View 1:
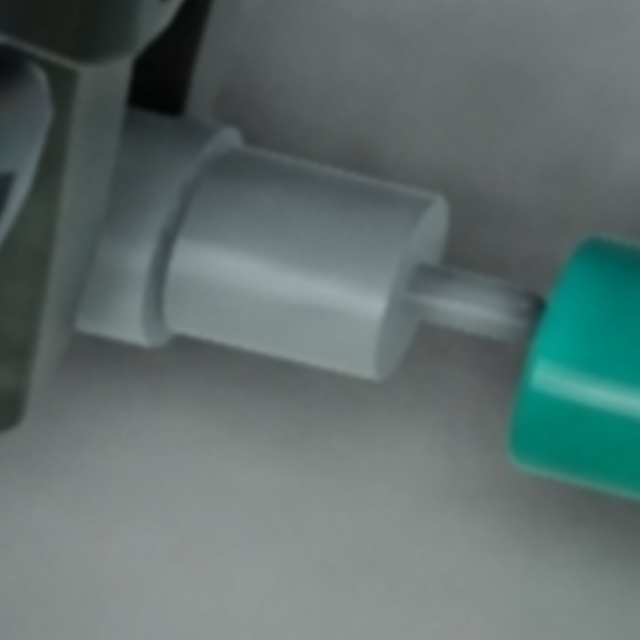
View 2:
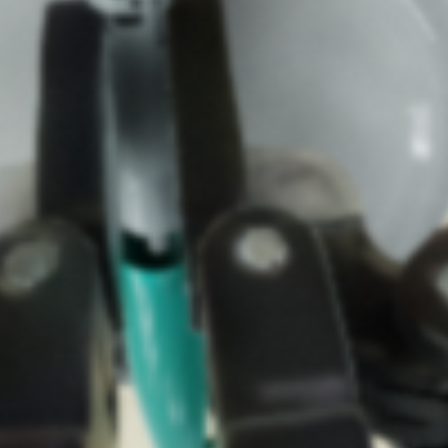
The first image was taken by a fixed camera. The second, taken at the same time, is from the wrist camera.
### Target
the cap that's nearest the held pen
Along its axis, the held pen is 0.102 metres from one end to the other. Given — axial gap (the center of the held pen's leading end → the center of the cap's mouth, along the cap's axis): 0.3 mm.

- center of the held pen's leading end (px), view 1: (548, 322)
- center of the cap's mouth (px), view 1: (550, 347)
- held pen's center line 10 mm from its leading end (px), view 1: (341, 270)
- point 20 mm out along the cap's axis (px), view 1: (133, 244)
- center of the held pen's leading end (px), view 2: (159, 250)
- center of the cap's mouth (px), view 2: (156, 244)
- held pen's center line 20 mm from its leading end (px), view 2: (147, 135)
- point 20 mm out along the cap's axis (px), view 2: (144, 130)
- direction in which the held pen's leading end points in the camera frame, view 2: [0.03, 0.81, 0.58]
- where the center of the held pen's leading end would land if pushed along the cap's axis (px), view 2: (159, 252)
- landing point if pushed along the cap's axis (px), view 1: (554, 323)
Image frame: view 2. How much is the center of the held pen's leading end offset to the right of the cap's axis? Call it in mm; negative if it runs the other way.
+0.3
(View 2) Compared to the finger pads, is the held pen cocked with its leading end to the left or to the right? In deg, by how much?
0°
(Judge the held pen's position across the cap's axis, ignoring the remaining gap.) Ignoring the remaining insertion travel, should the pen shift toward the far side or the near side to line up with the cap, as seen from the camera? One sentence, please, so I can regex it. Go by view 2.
It should shift toward the far side.
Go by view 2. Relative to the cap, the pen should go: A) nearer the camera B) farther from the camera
B
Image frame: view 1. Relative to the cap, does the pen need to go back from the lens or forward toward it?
Back from the lens, 1.4 mm.
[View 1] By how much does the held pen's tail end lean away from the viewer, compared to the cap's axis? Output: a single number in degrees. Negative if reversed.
0
